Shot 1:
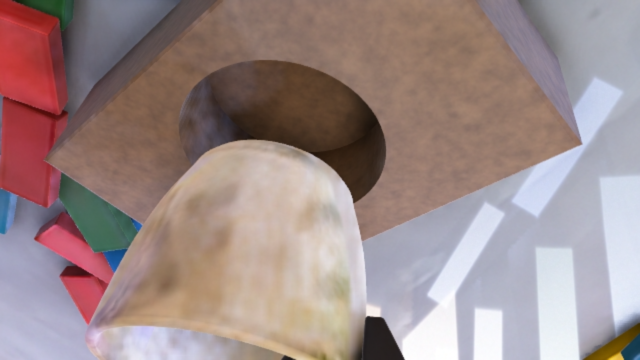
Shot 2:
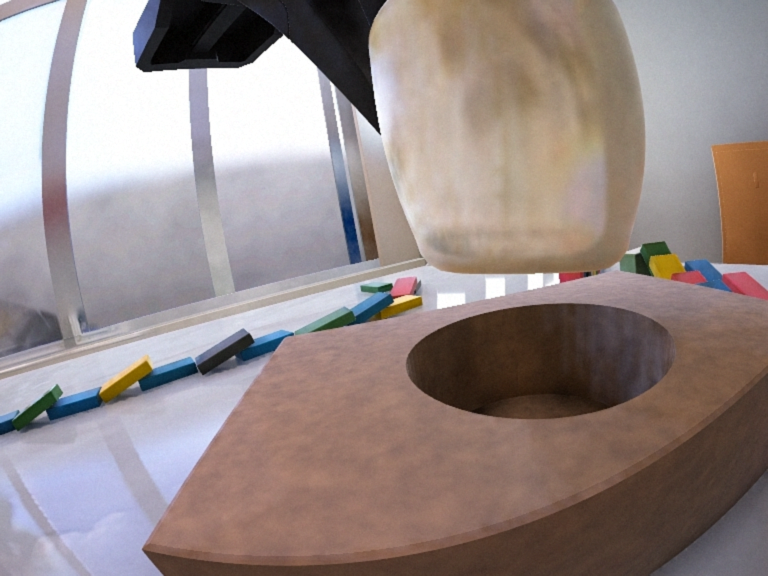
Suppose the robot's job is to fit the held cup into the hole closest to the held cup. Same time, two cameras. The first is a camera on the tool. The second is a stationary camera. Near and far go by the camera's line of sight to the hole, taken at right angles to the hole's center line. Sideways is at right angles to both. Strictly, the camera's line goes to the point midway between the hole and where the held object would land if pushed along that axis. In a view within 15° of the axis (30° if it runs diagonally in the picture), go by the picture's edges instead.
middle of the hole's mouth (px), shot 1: (281, 148)
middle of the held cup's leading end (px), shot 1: (275, 182)
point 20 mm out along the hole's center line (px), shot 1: (267, 201)
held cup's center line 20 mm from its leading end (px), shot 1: (257, 250)
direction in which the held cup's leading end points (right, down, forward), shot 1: [0.18, -0.80, 0.57]
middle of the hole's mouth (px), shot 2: (540, 341)
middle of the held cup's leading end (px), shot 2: (524, 270)
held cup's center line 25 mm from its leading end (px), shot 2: (515, 146)
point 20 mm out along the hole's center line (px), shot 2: (532, 246)
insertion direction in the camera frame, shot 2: [0.17, 0.97, 0.16]
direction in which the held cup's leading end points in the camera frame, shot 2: [0.04, 1.00, 0.08]
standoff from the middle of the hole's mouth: 16 mm
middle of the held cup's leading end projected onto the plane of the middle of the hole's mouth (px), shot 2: (530, 345)
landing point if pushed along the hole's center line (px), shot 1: (286, 141)

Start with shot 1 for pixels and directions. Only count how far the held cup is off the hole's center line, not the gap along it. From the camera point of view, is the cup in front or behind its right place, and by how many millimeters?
In front, 3 mm

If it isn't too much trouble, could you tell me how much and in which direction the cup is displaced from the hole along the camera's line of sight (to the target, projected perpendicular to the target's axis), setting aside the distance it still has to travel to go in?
3 mm toward the camera

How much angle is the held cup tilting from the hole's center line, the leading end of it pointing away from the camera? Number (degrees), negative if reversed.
-9

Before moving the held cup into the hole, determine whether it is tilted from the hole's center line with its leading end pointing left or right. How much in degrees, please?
right, 1°

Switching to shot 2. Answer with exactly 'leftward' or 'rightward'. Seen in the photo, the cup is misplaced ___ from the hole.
leftward

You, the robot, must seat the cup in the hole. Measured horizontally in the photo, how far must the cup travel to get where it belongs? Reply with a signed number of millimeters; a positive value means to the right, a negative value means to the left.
+2 mm

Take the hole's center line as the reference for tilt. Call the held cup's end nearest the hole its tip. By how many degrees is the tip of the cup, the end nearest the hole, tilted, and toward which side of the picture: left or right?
5° to the left

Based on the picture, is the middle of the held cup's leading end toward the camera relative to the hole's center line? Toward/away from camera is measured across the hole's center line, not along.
yes
